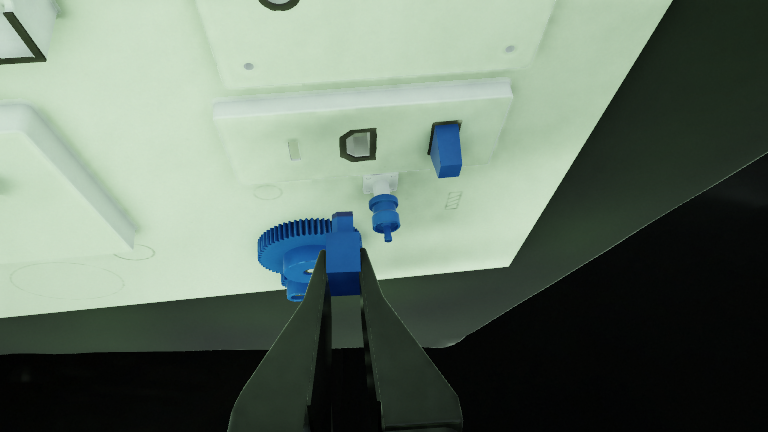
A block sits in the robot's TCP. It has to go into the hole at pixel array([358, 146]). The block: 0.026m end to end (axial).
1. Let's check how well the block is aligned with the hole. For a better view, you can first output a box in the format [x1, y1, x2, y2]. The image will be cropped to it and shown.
[170, 80, 440, 350]
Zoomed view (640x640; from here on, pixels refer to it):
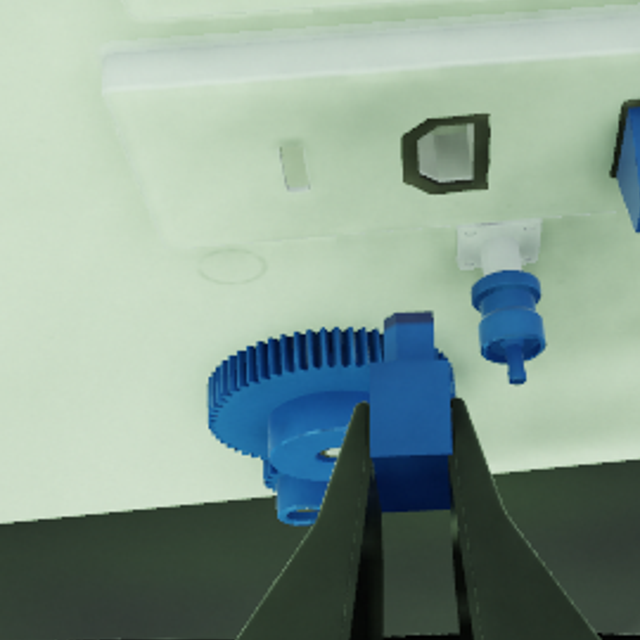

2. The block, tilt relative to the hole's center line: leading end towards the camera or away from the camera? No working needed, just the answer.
Away

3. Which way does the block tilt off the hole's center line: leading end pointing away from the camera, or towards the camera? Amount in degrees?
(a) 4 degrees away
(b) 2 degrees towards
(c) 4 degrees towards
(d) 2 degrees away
a

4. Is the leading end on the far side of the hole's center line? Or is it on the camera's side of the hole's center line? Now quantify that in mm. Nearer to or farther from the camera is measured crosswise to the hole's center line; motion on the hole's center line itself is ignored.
Camera's side, 0.7 mm

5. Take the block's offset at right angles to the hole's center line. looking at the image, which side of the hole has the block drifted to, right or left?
left

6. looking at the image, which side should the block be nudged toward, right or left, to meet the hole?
right

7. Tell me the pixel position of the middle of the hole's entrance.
(446, 156)

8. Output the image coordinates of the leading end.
(409, 338)

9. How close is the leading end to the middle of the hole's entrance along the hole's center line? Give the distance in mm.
36.1 mm

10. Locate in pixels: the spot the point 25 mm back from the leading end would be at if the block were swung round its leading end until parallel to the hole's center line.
(422, 480)

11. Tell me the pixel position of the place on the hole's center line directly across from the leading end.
(467, 334)

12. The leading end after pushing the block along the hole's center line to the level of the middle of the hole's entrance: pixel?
(392, 159)
